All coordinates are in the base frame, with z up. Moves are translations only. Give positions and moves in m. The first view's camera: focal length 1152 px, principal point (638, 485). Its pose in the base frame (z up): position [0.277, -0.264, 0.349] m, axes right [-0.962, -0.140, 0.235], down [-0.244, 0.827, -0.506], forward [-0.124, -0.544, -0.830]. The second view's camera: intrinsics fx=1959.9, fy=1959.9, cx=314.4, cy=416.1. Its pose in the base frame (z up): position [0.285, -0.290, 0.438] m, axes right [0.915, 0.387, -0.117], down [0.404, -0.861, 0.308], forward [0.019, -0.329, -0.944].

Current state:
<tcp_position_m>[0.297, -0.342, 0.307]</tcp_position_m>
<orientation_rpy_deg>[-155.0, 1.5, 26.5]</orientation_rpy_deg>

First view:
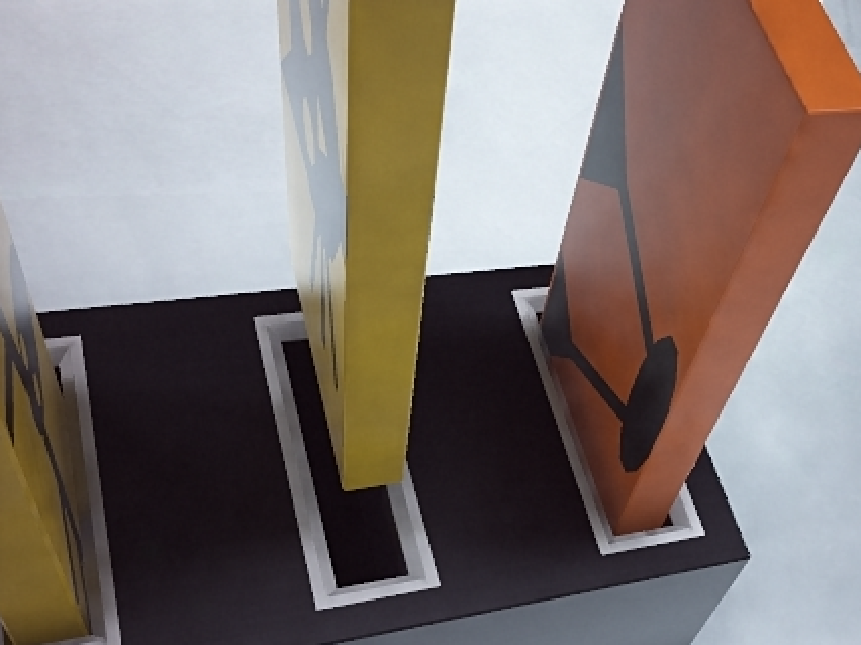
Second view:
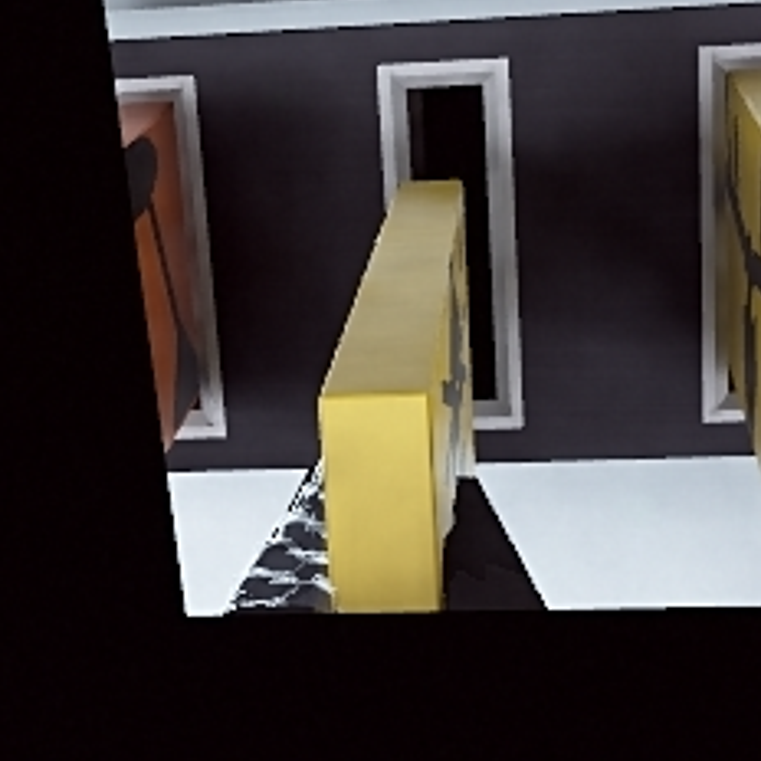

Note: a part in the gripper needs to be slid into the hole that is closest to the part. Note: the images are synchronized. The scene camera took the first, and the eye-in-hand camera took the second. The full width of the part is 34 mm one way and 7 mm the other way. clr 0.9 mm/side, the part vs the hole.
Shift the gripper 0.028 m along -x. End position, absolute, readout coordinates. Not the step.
[0.269, -0.342, 0.307]

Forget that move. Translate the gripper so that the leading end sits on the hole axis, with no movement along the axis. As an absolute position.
[0.295, -0.334, 0.307]
